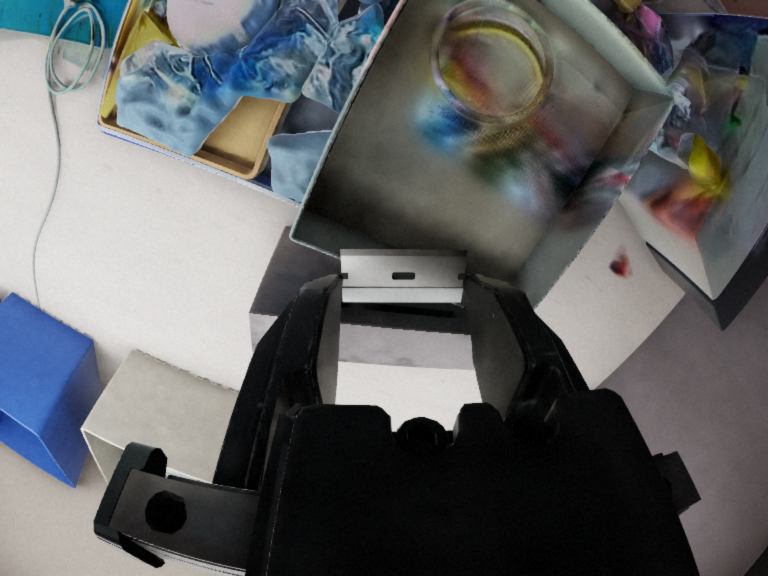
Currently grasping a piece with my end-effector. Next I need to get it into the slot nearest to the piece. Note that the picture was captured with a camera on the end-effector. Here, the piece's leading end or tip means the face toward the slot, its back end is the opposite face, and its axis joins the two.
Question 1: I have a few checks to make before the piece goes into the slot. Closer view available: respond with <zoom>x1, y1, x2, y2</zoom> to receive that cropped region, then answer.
<zoom>250, 190, 460, 400</zoom>
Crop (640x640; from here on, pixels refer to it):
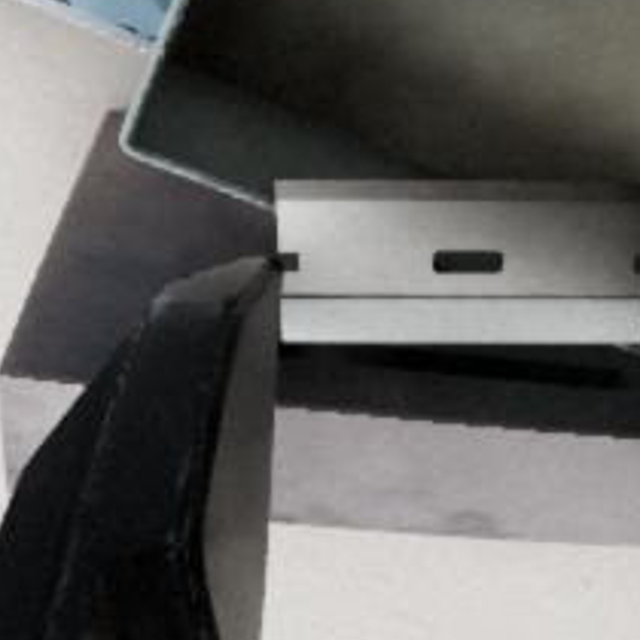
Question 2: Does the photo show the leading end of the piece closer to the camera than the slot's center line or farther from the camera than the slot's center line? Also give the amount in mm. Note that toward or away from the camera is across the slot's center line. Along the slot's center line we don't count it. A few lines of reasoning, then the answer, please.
Leading end at (464, 342), slot at (456, 364)
Gap along the axis ≈ 7.1 mm
Pushed straight in, it lands at (451, 392)
Its miss has a component of 28.7 px closer to the camera
Scale that way ≈ 5.31 px/mm
Offset = 28.7 / 5.31 = 5.4 mm
So: 5.4 mm closer
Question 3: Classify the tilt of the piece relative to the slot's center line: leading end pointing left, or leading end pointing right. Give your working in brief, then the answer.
Leading end at (464, 342)
10 mm back along its center line: (468, 262)
If it were straight, that would be at (484, 265)
The difference has a component of 16.2 px left
At about 9.76 px/mm, that's 16.2 / 9.76 = 1.7 mm
Its back end leans asin(1.7 / 10) = 10° that way, so its leading end points right
So: right
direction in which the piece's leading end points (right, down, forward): [-0.01, 0.84, 0.55]
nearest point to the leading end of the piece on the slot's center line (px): (468, 315)
